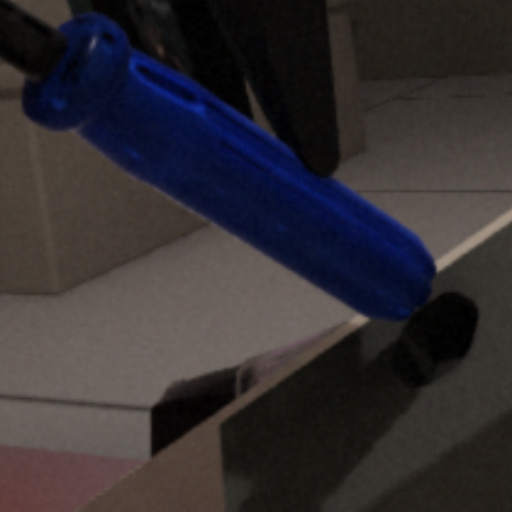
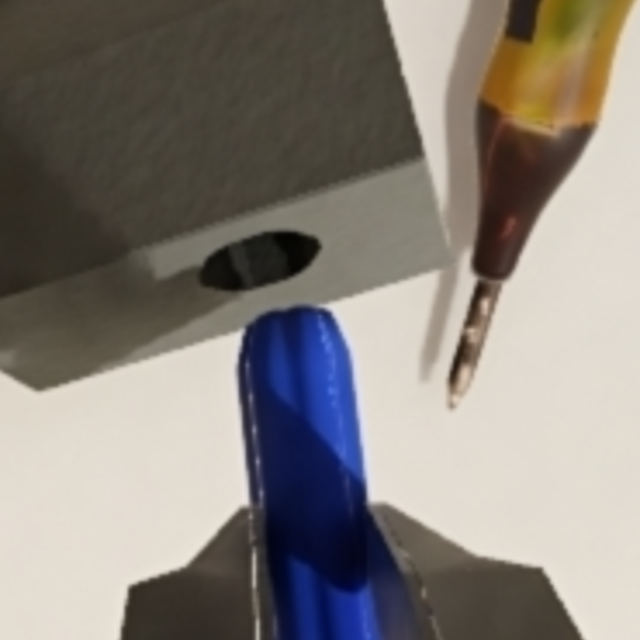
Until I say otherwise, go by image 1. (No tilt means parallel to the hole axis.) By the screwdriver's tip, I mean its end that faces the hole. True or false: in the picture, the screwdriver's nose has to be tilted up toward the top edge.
False
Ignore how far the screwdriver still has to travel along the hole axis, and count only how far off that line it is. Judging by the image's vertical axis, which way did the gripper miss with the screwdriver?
Up
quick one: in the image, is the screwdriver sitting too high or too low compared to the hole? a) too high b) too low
a
